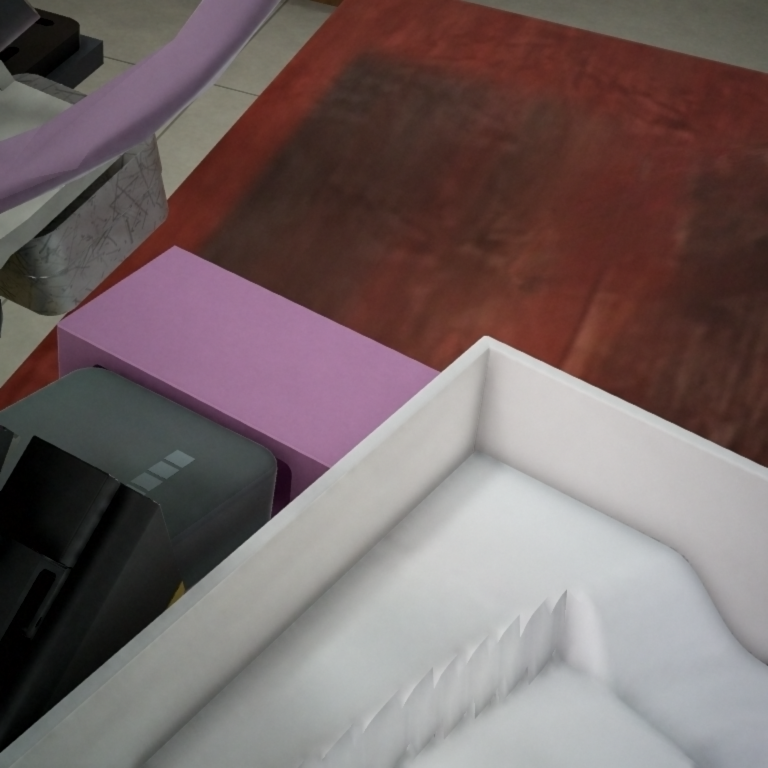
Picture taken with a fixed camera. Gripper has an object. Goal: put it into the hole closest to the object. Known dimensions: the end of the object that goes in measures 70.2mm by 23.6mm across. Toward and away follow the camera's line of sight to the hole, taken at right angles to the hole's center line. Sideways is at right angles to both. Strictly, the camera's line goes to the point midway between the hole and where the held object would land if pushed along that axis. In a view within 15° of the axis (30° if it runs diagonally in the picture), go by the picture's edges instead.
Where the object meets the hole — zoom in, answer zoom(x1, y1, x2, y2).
zoom(70, 300, 390, 620)
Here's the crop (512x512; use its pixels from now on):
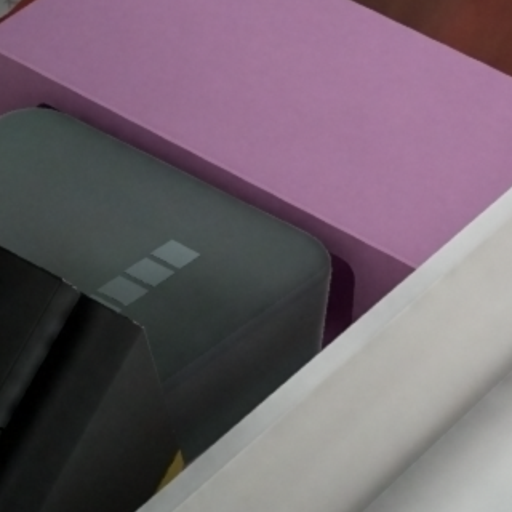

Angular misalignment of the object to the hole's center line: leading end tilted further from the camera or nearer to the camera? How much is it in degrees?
Further, 6.3 deg

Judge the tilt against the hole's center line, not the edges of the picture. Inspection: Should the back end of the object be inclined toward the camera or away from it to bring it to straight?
The back end should be inclined 6.3° away from the camera.

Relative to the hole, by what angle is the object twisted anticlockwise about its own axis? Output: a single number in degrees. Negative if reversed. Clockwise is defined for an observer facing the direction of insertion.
1.2

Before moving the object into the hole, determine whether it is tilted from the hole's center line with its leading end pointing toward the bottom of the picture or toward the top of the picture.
Down

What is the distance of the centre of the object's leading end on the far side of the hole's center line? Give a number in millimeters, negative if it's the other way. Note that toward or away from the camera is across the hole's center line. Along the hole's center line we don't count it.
-2.6

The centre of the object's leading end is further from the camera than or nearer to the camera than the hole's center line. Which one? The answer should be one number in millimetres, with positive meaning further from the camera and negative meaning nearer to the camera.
-2.6
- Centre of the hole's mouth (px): (189, 231)
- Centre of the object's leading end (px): (184, 222)
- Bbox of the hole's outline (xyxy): [35, 96, 356, 370]
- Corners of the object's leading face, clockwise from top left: (51, 100), (335, 240), (320, 348), (44, 206)
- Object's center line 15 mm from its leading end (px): (129, 257)
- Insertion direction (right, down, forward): [0.55, -0.48, 0.68]
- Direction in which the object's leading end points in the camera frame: [0.53, -0.37, 0.76]
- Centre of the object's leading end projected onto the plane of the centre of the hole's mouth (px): (190, 218)
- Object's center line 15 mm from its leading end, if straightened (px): (128, 266)
